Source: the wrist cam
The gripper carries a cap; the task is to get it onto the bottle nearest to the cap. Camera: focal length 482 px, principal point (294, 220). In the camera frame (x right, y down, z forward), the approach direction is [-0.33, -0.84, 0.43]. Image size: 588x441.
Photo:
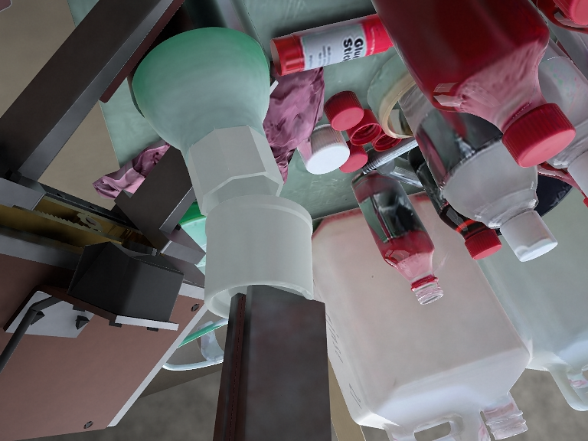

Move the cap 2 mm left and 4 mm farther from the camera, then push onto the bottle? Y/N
No. That move goes the wrong way. Tilt the cap's tail end 17° right and 6° farther from the camera, pivoting on its leading end. Shift the cap 2 mm left and 4 mm closer to the camera. Then push it straight on.
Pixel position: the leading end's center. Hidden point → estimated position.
(259, 221)
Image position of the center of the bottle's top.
(242, 198)
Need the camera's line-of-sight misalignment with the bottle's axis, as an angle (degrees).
60°
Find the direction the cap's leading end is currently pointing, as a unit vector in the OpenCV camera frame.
[-0.04, -0.85, 0.52]
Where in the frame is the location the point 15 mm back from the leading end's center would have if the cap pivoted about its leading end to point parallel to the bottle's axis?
(275, 266)
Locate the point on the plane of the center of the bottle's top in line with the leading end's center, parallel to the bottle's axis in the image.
(252, 202)
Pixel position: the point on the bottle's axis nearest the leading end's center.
(249, 217)
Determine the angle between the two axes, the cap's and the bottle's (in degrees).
18°
